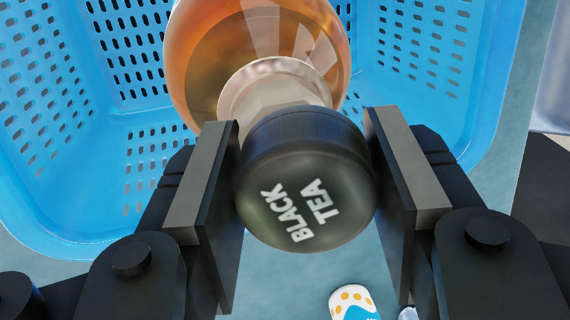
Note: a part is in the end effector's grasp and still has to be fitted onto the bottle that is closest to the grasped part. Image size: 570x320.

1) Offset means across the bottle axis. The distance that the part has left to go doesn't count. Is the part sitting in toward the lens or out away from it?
out
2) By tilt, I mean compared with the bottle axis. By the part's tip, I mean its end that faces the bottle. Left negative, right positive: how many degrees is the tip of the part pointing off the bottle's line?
11°
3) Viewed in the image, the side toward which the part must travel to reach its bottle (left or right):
Left
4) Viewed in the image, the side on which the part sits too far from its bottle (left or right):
Right
